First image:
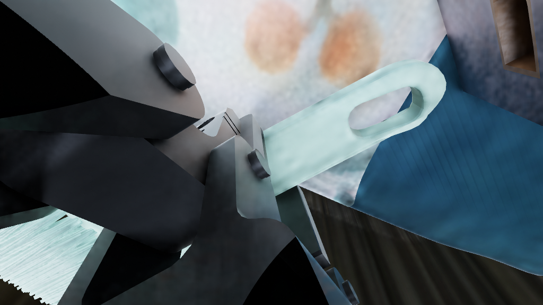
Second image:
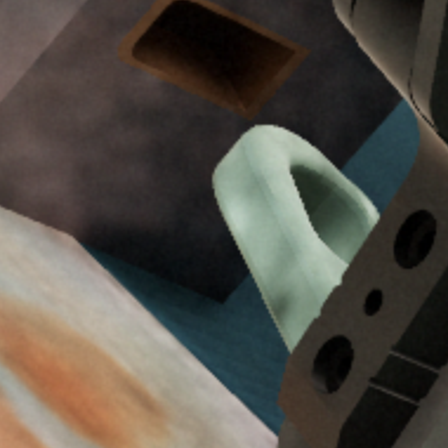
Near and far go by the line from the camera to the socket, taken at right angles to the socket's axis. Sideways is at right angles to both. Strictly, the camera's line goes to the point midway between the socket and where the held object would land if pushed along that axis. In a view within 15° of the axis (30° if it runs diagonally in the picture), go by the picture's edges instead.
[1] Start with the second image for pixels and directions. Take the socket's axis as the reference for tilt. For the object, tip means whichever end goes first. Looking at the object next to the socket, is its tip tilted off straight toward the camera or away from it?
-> Its tip is tilted off away from the camera.
